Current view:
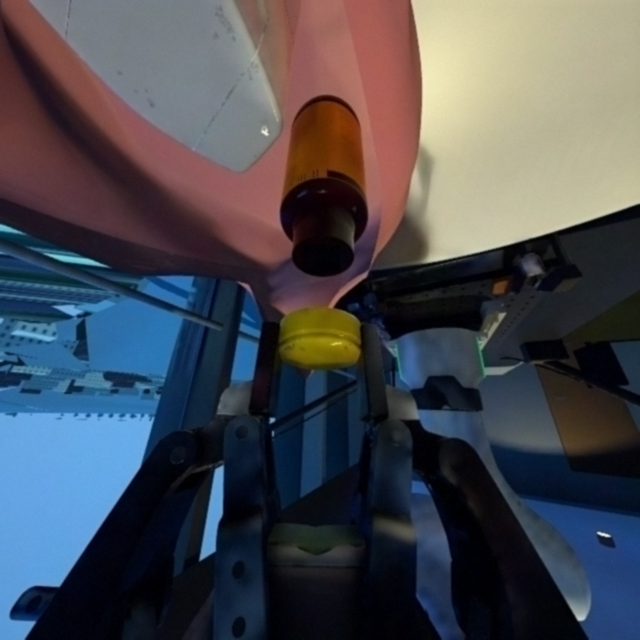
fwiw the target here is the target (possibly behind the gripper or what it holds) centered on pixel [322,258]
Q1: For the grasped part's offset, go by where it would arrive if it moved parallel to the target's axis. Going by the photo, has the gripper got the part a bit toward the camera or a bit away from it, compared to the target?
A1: A bit away from the camera, 11.8 mm.
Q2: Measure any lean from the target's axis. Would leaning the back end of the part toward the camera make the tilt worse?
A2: Yes
